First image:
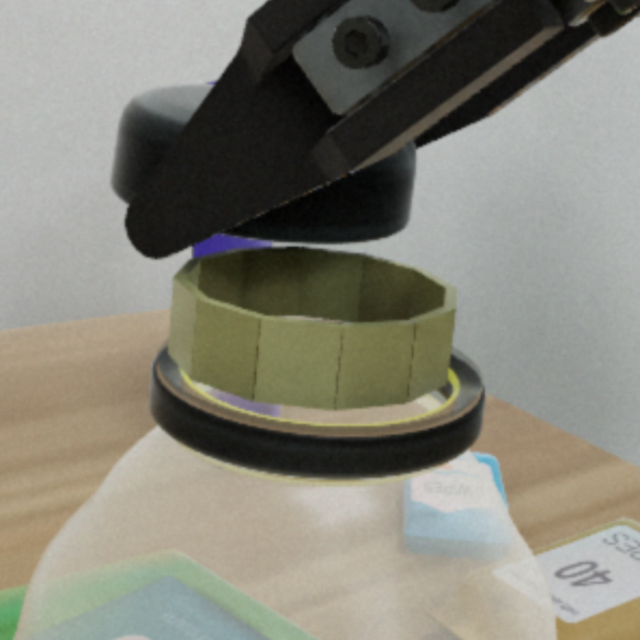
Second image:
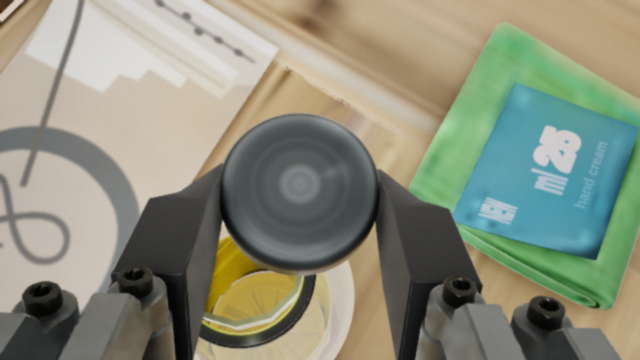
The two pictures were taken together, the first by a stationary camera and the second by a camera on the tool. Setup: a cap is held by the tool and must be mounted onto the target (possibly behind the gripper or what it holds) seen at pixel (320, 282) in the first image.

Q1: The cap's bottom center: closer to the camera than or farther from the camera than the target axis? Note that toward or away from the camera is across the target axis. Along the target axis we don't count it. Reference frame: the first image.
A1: Farther
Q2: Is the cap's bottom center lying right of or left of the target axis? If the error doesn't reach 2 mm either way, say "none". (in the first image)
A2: Left
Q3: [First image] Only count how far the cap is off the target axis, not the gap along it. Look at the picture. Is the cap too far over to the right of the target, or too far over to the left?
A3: left
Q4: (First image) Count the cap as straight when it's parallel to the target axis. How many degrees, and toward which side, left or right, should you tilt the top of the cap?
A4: 2.5 degrees, left
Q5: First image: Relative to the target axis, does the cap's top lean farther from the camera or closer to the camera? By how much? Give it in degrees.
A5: 1.4 degrees closer
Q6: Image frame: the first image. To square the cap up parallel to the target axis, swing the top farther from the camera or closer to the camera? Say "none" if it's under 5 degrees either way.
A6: none
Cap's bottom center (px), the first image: (262, 201)
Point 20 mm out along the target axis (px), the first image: (335, 123)
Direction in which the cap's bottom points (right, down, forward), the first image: [-0.16, 0.97, 0.18]
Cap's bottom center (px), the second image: (299, 198)
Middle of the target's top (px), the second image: (240, 257)
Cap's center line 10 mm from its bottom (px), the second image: (299, 187)
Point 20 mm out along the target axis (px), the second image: (233, 239)
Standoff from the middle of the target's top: 5.3 mm
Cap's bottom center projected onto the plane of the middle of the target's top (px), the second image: (299, 204)
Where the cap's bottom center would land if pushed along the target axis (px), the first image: (259, 239)
